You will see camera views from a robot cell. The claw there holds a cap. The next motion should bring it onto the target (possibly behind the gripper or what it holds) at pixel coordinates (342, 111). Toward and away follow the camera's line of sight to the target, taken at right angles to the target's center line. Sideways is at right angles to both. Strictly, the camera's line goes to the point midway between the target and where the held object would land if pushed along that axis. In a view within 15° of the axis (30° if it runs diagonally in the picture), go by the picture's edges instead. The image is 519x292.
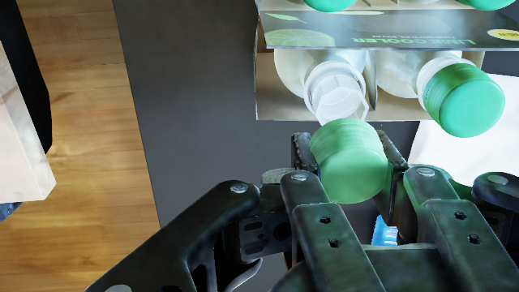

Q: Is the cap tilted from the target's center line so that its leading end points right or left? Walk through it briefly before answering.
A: Leading end at (343, 147)
10 mm back along its center line: (348, 164)
If it were straight, that would be at (348, 161)
The difference has a component of 1.0 px left
At about 2.94 px/mm, that's 1.0 / 2.94 = 0.3 mm
Its back end leans asin(0.3 / 10) = 2° that way, so its leading end points right
Answer: Right
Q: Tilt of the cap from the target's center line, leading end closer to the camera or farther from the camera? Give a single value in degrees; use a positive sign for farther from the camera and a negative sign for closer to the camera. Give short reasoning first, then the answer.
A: Leading end at (343, 147)
10 mm back along its center line: (348, 164)
If it were straight, that would be at (348, 161)
The difference has a component of 2.6 px farther from the camera
At about 2.43 px/mm, that's 2.6 / 2.43 = 1.1 mm
Its back end leans asin(1.1 / 10) = 6° that way, so its leading end points closer to the camera
Answer: -6
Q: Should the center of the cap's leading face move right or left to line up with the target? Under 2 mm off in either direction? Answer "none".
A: Right
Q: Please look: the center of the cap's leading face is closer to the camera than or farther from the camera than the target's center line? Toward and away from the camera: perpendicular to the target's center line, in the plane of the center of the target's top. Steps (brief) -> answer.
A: Leading end at (343, 147), target at (342, 111)
Gap along the axis ≈ 15.2 mm
Pushed straight on, it lands at (336, 128)
Its miss has a component of 14.8 px farther from the camera
Scale that way ≈ 2.26 px/mm
Offset = 14.8 / 2.26 = 6.5 mm
Answer: Farther
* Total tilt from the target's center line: 6°
